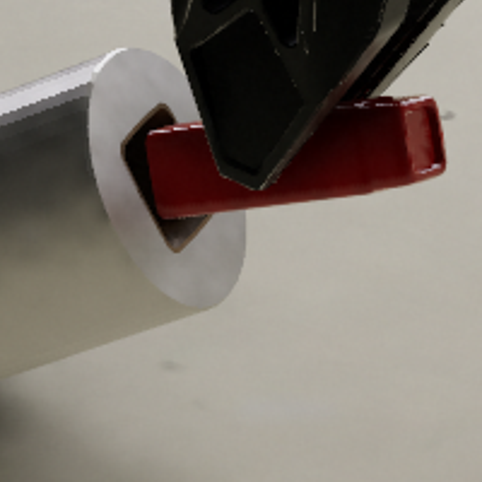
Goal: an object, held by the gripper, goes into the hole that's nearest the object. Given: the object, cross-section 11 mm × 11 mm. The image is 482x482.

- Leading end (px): [174, 171]
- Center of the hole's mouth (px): [169, 177]
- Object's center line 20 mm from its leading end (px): [315, 152]
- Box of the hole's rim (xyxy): [118, 101, 218, 254]
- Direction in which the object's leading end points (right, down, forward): [-0.85, 0.10, 0.51]
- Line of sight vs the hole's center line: 59 degrees
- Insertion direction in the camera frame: [-0.83, 0.28, 0.48]
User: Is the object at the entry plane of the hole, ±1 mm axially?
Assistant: No
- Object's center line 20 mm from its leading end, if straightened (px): [311, 122]
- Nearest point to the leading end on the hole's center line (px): [201, 166]
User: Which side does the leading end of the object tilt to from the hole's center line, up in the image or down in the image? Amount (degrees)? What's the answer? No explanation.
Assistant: 10 degrees up
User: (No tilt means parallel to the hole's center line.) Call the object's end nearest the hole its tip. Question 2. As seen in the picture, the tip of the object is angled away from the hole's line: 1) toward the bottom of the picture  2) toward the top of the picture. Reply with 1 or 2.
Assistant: 2
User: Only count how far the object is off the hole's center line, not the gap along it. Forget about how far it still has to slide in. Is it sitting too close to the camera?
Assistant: Yes
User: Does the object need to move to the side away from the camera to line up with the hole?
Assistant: Yes
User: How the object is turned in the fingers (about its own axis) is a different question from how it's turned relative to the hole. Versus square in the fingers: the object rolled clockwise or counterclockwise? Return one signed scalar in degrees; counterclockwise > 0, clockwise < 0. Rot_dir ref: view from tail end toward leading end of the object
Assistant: -9
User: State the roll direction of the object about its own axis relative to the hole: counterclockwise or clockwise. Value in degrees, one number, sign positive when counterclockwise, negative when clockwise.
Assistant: -17
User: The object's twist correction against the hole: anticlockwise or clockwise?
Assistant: The twist correction is anticlockwise.
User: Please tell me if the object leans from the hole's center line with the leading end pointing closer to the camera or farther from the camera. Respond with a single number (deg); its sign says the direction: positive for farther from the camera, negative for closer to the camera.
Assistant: 3
